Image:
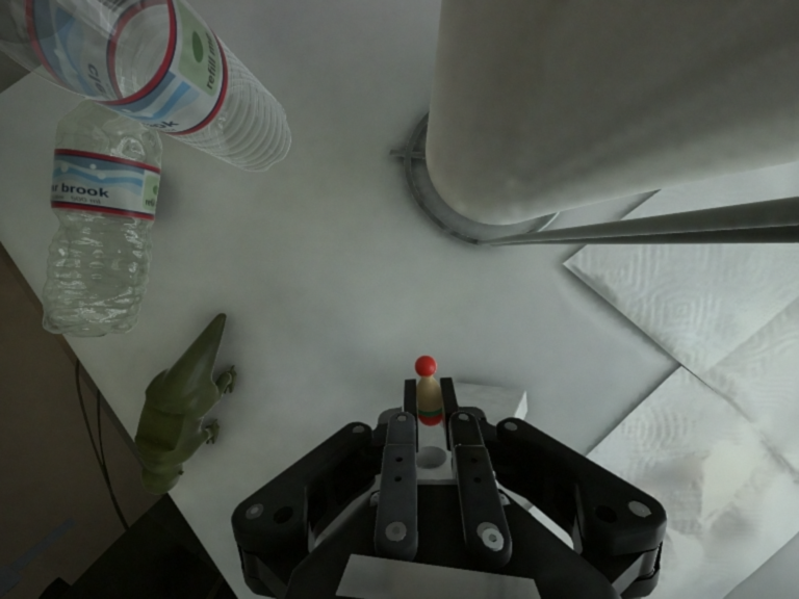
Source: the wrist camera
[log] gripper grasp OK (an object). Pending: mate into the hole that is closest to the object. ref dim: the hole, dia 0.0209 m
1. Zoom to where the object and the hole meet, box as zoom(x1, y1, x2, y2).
zoom(350, 340, 530, 520)
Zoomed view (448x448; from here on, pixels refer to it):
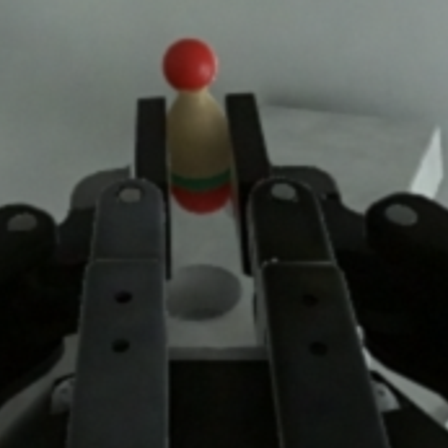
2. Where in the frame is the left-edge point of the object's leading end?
(174, 201)
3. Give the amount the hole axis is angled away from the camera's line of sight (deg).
55.8
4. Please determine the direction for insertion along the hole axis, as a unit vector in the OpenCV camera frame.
[0.12, 0.98, 0.14]
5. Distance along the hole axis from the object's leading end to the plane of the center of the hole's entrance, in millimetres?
23.0 mm
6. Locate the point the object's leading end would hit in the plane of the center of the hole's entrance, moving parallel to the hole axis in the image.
(213, 291)
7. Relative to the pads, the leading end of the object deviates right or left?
Right
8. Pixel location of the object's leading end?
(203, 198)
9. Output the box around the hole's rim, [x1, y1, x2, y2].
[152, 264, 242, 321]
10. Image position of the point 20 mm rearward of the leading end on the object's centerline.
(195, 121)
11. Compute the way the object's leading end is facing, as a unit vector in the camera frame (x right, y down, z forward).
[0.11, 0.95, 0.28]
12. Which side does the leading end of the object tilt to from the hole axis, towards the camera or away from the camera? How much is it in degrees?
7.9 degrees away
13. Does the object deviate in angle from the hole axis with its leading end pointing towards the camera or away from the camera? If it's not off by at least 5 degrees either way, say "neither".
Away
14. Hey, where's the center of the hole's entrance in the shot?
(197, 291)
